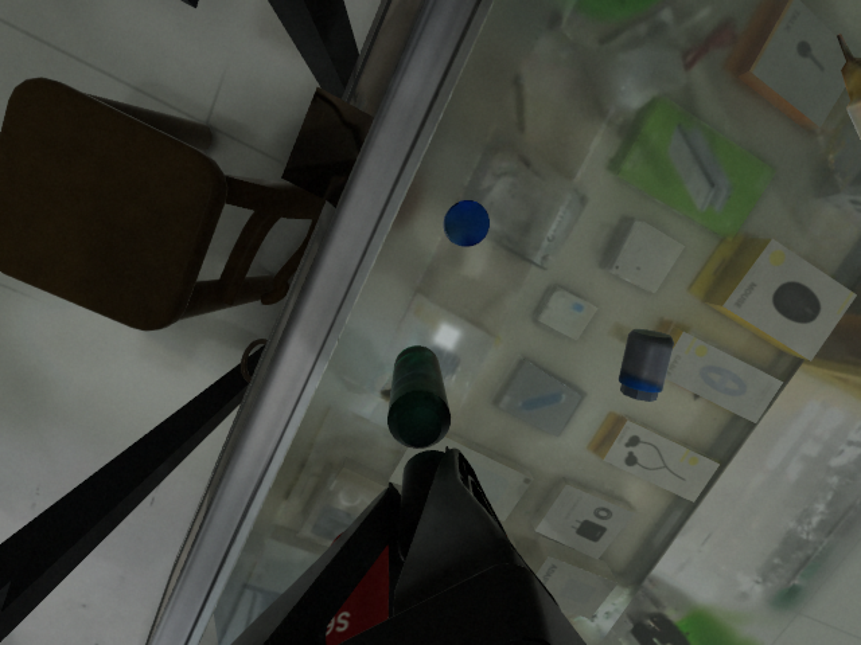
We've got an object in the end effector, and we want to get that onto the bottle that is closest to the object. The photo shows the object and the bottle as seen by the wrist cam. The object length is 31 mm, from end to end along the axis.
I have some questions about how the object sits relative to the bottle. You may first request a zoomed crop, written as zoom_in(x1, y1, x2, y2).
zoom_in(370, 390, 510, 530)
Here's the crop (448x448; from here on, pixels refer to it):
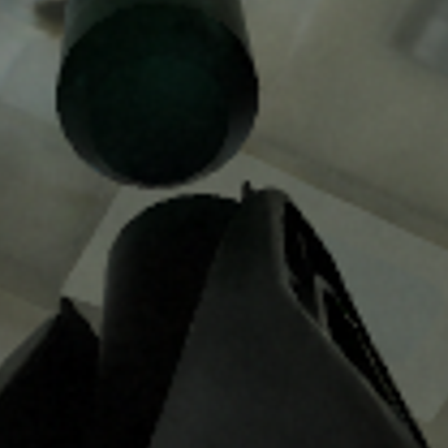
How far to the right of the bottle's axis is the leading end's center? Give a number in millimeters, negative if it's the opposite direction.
3.5
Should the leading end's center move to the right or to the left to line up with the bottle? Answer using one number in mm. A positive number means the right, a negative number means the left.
-3.5
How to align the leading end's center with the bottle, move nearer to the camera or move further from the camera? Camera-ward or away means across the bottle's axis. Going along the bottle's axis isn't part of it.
Nearer
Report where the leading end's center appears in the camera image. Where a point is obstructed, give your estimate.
(198, 274)
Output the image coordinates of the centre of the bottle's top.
(159, 121)
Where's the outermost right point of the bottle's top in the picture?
(235, 115)
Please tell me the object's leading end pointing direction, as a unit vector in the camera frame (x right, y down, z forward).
[-0.02, -0.27, 0.96]
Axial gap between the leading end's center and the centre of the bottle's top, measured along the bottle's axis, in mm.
28.1 mm
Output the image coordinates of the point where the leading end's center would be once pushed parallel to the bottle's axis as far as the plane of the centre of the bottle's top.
(187, 146)
